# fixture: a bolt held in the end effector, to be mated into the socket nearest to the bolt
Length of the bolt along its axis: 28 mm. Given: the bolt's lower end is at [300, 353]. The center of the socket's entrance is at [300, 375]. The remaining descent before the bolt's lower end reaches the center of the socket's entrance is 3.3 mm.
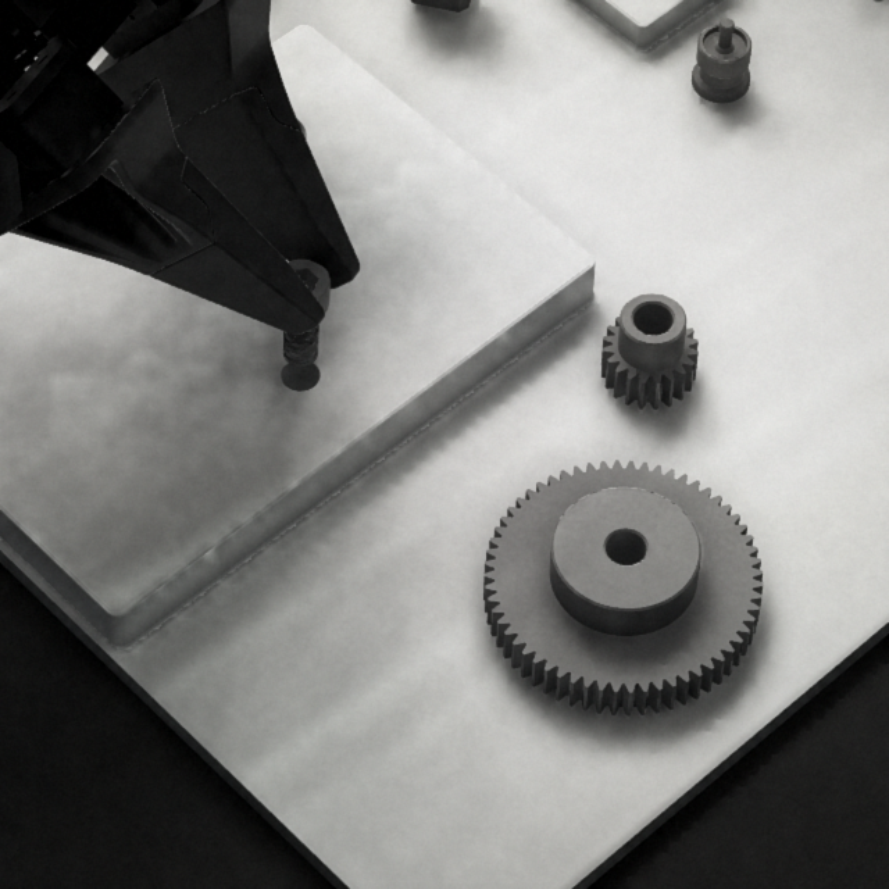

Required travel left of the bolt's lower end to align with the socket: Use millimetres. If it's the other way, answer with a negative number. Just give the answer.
0
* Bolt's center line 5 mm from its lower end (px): [301, 341]
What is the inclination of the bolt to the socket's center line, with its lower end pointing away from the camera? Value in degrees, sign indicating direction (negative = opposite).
+2
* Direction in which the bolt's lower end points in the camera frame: [-0.04, 0.56, 0.83]
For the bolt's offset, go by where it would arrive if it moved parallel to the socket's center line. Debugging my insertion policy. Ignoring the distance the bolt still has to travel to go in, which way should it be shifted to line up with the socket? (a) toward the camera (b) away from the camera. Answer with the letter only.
a
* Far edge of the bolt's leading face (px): [300, 339]
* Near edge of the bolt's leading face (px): [301, 368]
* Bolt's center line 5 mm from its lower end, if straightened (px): [300, 340]
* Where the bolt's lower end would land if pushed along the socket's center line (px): [301, 362]
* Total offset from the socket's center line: 4 mm
